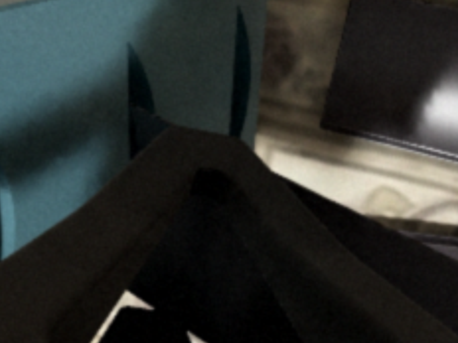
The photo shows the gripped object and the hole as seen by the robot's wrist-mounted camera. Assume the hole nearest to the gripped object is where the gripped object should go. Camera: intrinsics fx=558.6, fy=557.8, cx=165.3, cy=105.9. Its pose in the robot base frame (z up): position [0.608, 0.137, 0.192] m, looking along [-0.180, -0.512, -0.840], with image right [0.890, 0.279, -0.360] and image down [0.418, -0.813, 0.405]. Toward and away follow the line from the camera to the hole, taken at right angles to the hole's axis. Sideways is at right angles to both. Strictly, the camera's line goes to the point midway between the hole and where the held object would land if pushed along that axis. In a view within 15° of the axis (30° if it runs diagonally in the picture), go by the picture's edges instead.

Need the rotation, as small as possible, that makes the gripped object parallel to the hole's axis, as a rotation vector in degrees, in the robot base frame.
[-1, -8, 9]

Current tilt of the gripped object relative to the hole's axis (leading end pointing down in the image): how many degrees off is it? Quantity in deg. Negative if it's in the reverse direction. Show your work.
Leading end at [127, 192]
30 mm back along its center line: [243, 258]
If it were straight, that would be at [236, 250]
The difference has a component of 6.0 px down in the image
At about 5.05 px/mm, that's 6.0 / 5.05 = 1.2 mm
Its rear end leans asin(1.2 / 30) = 2° that way, so its leading end points up in the image
Answer: -2

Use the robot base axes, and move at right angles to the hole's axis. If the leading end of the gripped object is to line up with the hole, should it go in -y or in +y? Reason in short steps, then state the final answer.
Move down in the image ≈ -12.4 mm, along [0.01, -0.79, 0.62]
Move away from the camera ≈ 4.3 mm, along [0.44, -0.55, -0.71]
y: -12.4 × -0.79 + 4.3 × -0.55 = 7.4 mm
Answer: +y

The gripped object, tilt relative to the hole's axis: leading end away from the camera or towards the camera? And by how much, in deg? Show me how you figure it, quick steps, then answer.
Leading end at [127, 192]
30 mm back along its center line: [243, 258]
If it were straight, that would be at [236, 250]
The difference has a component of 12.4 px away from the camera
At about 2.05 px/mm, that's 12.4 / 2.05 = 6.0 mm
Its rear end leans asin(6.0 / 30) = 12° that way, so its leading end points towards the camera
Answer: towards, 12 degrees

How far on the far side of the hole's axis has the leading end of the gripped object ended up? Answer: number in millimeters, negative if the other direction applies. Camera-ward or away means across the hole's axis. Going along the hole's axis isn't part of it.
-4.3

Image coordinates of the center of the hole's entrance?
[143, 141]

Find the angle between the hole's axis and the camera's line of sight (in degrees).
53 degrees

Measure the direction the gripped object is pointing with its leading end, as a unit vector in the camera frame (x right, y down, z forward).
[-0.82, -0.39, 0.42]

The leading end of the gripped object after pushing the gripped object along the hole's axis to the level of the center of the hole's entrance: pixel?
[110, 183]
